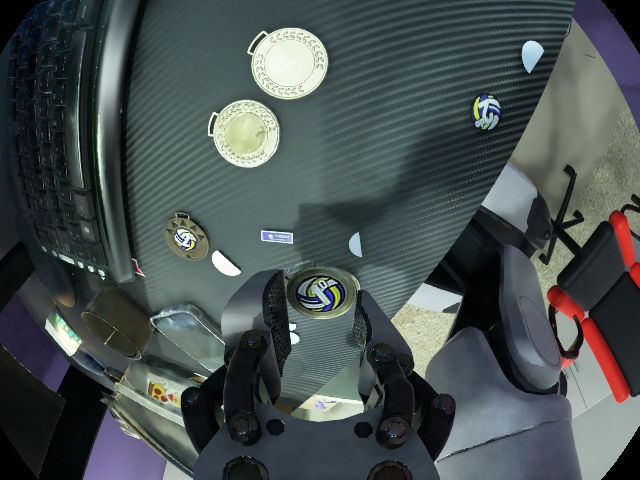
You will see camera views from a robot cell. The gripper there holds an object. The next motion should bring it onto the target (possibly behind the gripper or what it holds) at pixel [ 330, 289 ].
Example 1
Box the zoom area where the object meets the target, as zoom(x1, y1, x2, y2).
zoom(220, 120, 470, 370)
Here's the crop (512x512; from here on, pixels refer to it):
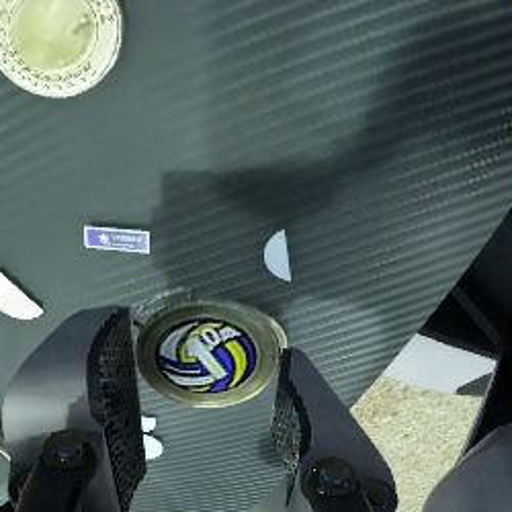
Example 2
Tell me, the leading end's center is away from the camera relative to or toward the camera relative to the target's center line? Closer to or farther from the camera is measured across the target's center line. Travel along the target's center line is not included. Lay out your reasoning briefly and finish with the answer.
Leading end at x=203, y=350, target at x=226, y=346
Gap along the axis ≈ 30.4 mm
Pushed straight on, it lands at x=208, y=279
Its miss has a component of 65.3 px toward the camera
Scale that way ≈ 2.21 px/mm
Offset = 65.3 / 2.21 = 29.5 mm
Answer: Toward
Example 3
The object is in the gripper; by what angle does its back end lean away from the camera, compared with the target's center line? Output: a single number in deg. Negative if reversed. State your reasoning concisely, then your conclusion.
Leading end at x=203, y=350
10 mm back along its center line: x=201, y=375
If it were straight, that would be at x=201, y=378
The difference has a component of 2.2 px toward the camera
At about 2.52 px/mm, that's 2.2 / 2.52 = 0.9 mm
Its back end leans asin(0.9 / 10) = 5° that way, so its leading end points away from the camera
Answer: -5
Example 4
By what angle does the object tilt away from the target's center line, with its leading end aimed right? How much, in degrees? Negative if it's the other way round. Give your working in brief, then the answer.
Leading end at x=203, y=350
10 mm back along its center line: x=201, y=375
If it were straight, that would be at x=201, y=378
The difference has a component of 0.8 px right
At about 3.91 px/mm, that's 0.8 / 3.91 = 0.2 mm
Its back end leans asin(0.2 / 10) = 1° that way, so its leading end points left
Answer: -1
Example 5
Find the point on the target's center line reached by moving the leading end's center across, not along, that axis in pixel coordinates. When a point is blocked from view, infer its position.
x=225, y=415
